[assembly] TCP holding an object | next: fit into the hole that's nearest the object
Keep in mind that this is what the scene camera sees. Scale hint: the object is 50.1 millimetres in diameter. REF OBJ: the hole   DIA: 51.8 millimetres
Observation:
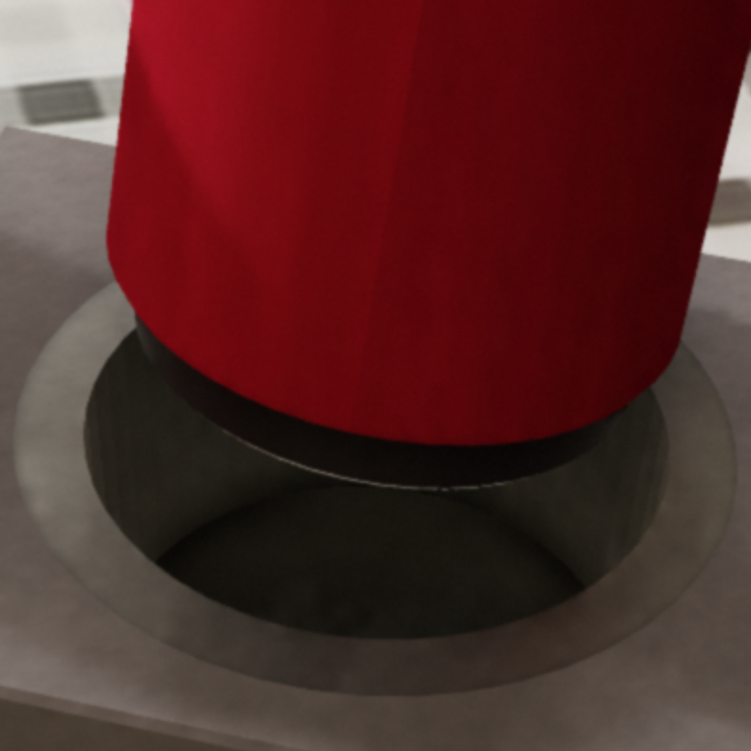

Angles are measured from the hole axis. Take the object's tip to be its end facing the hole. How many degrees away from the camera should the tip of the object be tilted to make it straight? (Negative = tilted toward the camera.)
6°

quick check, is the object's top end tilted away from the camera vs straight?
yes

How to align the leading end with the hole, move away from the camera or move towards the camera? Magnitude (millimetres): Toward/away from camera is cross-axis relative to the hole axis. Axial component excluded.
6.8 mm towards

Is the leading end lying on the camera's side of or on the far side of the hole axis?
Far side

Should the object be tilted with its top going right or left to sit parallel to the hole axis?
Left

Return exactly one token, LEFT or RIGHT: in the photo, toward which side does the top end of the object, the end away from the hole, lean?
RIGHT
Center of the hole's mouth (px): x=379, y=426
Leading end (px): x=385, y=342
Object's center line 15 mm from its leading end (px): x=412, y=190
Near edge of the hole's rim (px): x=367, y=639
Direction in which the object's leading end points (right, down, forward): [-0.16, 0.71, 0.69]
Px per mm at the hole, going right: 11.3
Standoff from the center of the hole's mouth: 3.9 mm
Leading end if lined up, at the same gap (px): x=381, y=391
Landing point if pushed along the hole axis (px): x=383, y=377
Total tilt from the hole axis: 8°
